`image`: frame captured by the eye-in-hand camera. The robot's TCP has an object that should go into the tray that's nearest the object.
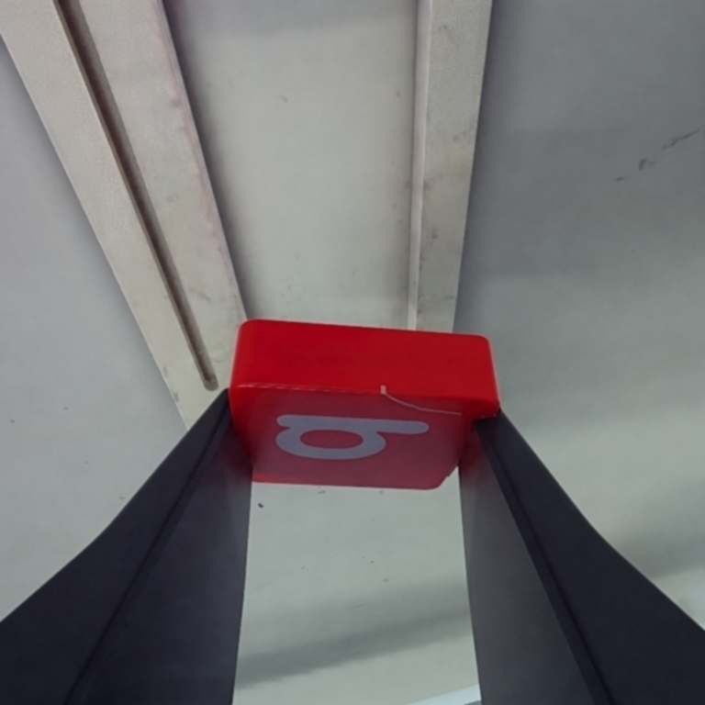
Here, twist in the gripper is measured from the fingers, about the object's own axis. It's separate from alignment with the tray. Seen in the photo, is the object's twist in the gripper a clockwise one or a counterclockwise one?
It's a clockwise twist.
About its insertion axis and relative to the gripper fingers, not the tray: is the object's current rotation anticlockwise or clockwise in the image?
clockwise
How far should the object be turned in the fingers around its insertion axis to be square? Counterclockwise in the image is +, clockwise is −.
9°
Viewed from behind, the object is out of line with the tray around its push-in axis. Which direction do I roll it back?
Counterclockwise
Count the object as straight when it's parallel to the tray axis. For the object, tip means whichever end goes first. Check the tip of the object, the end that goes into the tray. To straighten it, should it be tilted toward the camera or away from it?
Away from it
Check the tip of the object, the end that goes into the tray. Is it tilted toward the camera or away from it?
Toward the camera
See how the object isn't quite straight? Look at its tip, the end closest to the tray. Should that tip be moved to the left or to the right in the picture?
Left
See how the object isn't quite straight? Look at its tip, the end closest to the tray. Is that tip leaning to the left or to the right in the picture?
Right
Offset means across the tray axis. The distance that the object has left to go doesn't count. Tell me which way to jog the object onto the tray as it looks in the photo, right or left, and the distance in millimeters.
Right, 1.7 millimeters
